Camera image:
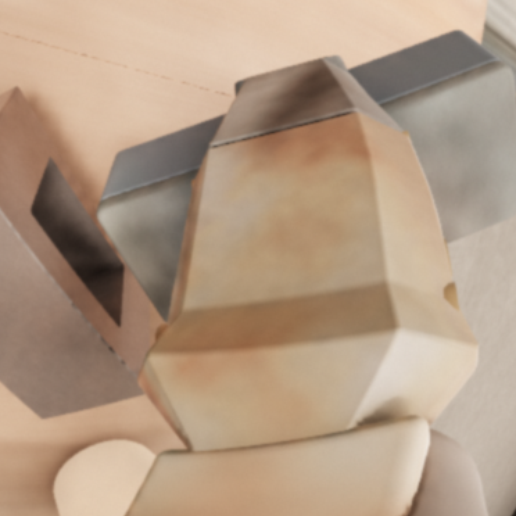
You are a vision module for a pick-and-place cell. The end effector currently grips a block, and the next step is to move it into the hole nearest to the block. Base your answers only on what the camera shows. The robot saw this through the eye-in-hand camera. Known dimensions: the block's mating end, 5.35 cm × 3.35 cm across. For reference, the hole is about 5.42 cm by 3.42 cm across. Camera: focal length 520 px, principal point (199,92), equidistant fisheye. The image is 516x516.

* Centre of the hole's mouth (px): (83,242)
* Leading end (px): (138,242)
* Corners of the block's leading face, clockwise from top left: (112,154), (173,262), (166,327), (91,214)
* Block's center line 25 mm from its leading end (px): (208,222)
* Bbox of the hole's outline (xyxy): [29, 155, 124, 329]
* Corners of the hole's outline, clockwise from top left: (50,155), (124,265), (120,329), (29,211)
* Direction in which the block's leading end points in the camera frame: [-0.92, 0.33, 0.19]
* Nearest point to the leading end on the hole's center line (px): (129,225)
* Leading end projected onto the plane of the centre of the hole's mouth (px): (93,259)
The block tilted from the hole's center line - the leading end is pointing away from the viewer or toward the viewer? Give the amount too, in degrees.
4.9 degrees away
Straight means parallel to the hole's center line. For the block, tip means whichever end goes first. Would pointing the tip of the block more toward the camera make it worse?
No
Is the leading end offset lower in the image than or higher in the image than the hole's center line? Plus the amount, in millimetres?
7 mm lower
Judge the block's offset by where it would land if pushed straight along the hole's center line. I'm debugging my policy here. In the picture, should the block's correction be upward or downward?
Upward
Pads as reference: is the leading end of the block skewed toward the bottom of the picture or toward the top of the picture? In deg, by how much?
0.6 degrees down
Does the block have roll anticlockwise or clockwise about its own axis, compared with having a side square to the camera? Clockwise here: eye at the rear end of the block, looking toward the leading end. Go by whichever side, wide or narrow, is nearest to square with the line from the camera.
Anticlockwise
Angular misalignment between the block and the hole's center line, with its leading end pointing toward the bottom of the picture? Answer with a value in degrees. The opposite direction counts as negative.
-5.5
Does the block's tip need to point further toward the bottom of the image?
Yes
